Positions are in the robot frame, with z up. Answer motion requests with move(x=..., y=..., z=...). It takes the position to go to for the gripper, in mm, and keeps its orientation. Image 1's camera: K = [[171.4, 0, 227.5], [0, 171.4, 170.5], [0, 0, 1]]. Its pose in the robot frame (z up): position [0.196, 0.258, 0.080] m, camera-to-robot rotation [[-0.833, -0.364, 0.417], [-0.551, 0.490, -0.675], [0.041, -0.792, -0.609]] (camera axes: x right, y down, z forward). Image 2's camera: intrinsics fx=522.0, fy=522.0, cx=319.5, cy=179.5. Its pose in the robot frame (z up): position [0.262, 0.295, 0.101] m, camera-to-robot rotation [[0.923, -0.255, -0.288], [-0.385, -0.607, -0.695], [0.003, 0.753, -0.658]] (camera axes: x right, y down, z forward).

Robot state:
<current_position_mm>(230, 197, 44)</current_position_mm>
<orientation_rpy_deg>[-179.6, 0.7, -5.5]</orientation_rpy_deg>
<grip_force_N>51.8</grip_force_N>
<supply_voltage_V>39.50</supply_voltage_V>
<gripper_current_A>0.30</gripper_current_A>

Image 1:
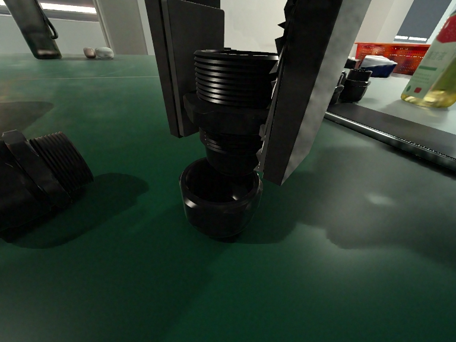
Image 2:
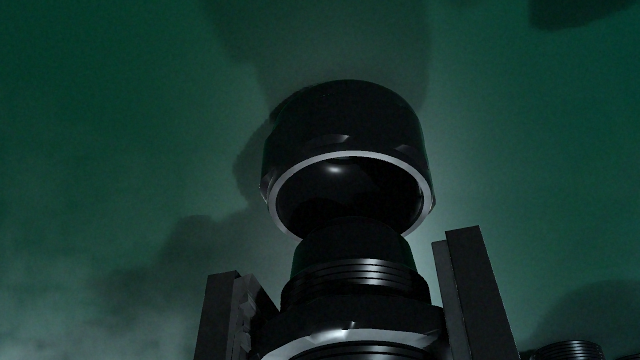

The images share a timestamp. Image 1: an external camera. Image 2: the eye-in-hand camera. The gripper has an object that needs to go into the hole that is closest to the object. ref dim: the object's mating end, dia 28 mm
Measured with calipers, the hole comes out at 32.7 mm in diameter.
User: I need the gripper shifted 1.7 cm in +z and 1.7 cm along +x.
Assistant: move(x=247, y=197, z=61)
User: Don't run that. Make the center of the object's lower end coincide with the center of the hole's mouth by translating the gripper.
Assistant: move(x=233, y=205, z=40)
